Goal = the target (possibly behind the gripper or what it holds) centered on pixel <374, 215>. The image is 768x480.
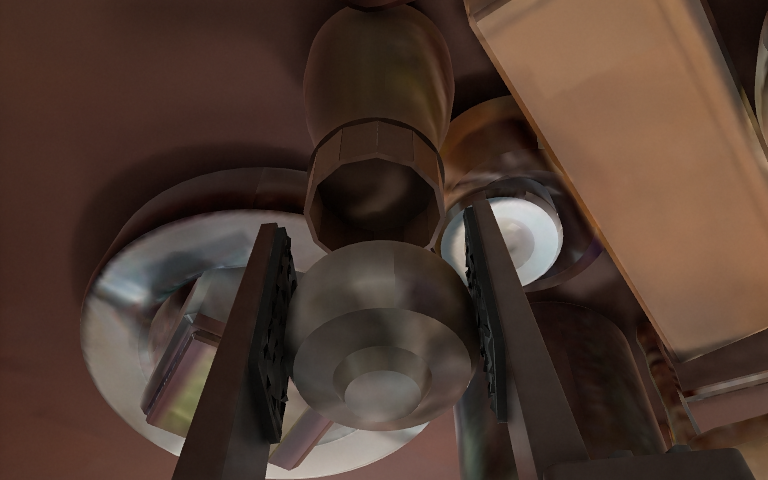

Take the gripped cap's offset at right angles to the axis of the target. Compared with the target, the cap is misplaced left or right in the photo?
Right

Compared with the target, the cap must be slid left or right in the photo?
Left

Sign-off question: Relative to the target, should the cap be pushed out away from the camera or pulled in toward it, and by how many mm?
In toward the camera, 6.2 mm
